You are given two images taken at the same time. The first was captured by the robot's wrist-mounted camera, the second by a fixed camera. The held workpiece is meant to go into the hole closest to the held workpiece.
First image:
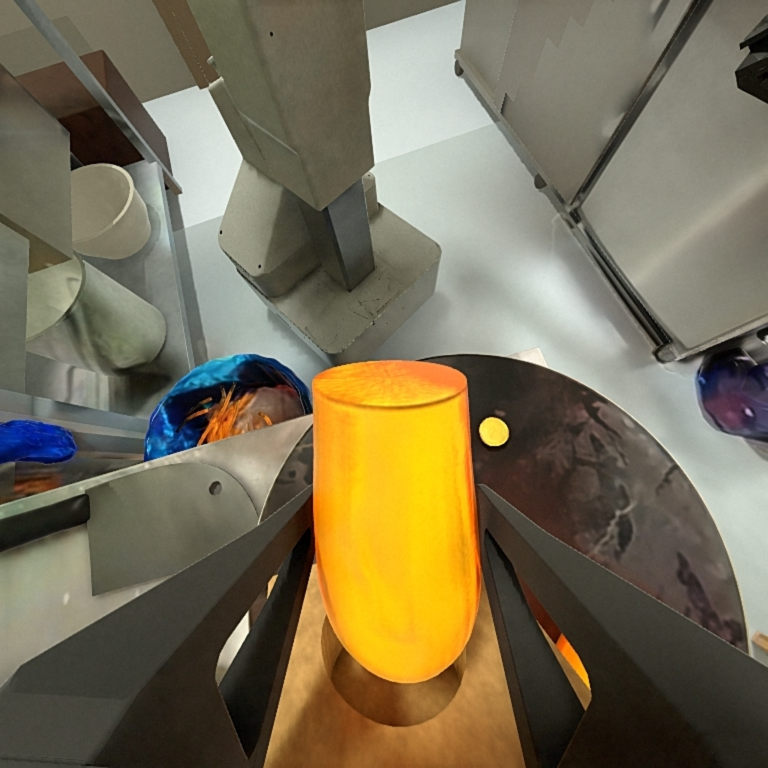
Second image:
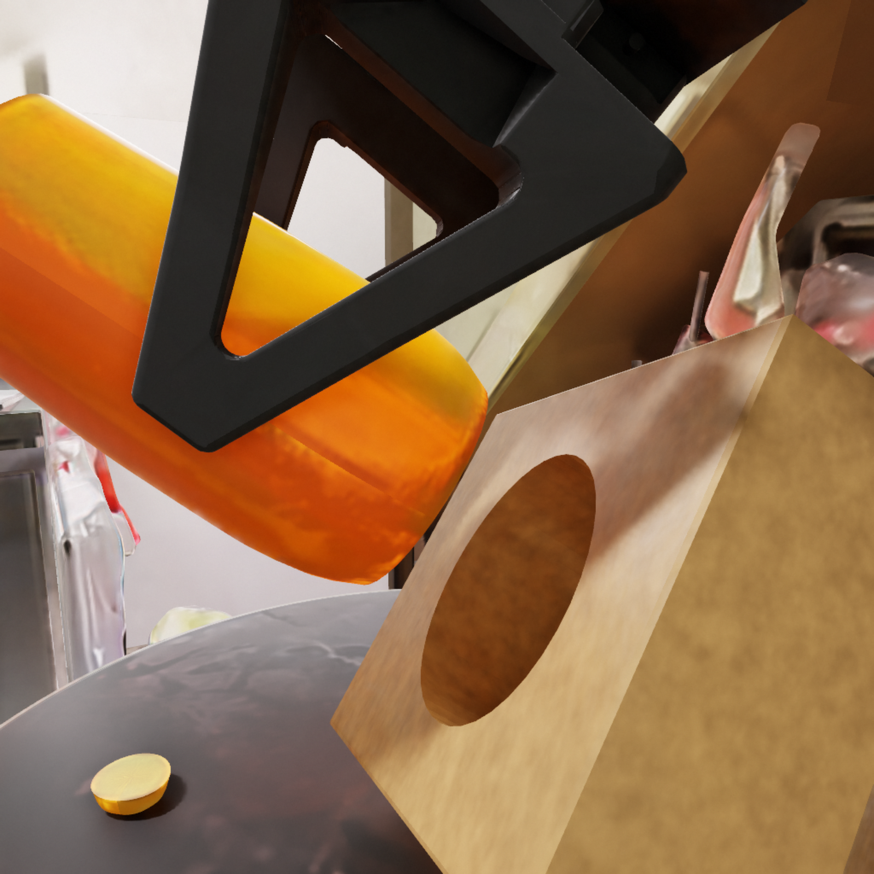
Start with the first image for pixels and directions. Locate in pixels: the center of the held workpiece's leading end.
[399, 609]
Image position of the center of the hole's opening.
[391, 633]
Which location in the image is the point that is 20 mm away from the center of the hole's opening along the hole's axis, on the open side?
[389, 599]
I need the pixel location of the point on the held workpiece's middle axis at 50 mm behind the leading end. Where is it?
[393, 502]
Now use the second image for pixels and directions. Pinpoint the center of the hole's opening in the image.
[504, 579]
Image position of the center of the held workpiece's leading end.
[422, 481]
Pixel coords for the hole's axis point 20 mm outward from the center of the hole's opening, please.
[423, 530]
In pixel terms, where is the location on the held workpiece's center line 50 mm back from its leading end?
[203, 340]
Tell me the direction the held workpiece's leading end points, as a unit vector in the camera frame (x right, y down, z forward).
[0.81, 0.54, 0.23]
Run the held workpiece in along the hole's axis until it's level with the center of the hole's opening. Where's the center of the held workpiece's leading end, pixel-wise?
[520, 542]
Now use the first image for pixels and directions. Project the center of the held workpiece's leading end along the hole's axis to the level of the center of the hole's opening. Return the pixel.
[400, 653]
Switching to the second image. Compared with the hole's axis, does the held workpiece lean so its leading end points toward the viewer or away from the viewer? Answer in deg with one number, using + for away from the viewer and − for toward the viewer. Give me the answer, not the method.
0
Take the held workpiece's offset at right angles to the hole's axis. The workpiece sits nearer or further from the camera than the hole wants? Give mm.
Further, 2.8 mm.
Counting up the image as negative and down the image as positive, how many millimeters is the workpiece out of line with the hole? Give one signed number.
-8.3 mm
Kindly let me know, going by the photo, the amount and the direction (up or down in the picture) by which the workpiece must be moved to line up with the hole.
Down, 8.3 mm
